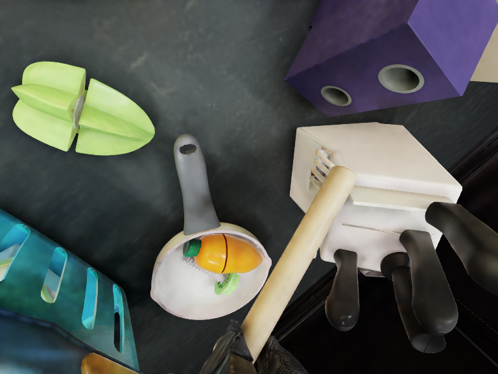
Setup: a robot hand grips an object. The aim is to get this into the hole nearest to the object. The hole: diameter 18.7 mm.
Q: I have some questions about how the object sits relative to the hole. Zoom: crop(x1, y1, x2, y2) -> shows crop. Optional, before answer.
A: crop(210, 40, 490, 320)
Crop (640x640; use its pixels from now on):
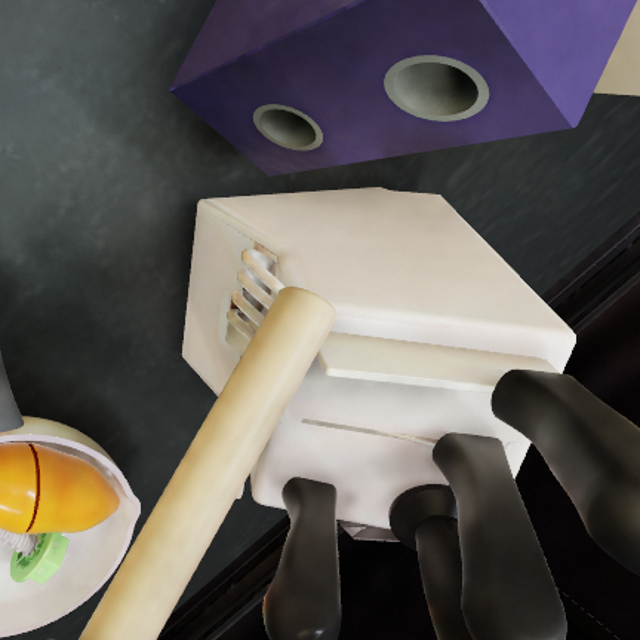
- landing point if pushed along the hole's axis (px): (410, 100)
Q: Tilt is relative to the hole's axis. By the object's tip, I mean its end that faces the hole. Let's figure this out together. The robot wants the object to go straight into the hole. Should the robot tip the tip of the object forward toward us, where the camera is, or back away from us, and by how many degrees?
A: Forward toward us, 3 degrees.
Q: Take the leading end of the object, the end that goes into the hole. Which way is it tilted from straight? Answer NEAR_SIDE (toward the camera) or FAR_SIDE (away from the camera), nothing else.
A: FAR_SIDE
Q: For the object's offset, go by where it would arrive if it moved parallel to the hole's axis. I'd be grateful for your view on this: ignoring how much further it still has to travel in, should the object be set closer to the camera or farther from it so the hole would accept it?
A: closer
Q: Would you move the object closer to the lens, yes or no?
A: Yes
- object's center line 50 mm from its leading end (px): (208, 481)
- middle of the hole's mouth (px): (434, 90)
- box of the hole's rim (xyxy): [393, 62, 478, 115]
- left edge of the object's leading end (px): (281, 287)
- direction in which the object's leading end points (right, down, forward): [0.51, -0.85, 0.10]
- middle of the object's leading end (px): (309, 300)
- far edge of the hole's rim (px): (422, 112)
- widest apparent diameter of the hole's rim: 86 px
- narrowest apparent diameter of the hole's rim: 52 px
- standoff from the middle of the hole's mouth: 56.8 mm
